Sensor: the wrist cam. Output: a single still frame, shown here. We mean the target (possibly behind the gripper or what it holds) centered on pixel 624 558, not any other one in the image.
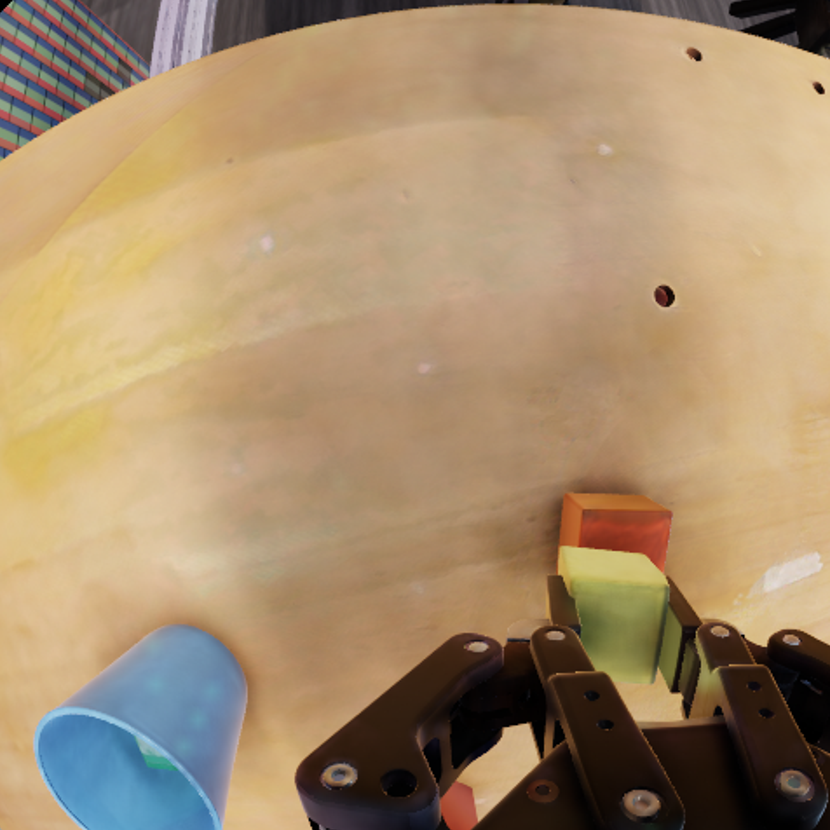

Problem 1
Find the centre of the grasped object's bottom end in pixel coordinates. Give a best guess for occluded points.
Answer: (599, 593)
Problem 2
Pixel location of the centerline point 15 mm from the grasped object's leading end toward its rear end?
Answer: (601, 613)
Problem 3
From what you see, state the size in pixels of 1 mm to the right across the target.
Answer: 2.5
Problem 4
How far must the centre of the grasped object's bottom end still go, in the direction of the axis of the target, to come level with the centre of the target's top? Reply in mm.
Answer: 16.3 mm
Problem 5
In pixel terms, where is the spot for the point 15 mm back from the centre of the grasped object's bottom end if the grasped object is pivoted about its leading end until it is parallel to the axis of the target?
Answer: (614, 612)
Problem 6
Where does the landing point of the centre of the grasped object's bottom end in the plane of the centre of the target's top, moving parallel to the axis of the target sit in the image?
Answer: (585, 576)
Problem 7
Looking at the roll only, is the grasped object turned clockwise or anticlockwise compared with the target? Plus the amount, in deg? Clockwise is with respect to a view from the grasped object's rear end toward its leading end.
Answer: 2 degrees anticlockwise
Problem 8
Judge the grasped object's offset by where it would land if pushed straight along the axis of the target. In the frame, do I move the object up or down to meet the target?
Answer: up
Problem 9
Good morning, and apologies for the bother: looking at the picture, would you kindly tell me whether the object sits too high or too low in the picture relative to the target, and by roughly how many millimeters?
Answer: Too low, by 6.1 mm
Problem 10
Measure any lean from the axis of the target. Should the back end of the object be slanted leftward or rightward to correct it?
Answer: It should be slanted rightward.
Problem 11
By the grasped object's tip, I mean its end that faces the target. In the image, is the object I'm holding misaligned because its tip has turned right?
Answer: Yes
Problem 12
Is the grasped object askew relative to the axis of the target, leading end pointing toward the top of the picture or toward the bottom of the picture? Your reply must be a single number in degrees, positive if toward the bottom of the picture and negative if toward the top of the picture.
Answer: -1
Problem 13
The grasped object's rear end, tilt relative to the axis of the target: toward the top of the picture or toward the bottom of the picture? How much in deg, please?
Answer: 1 degree down
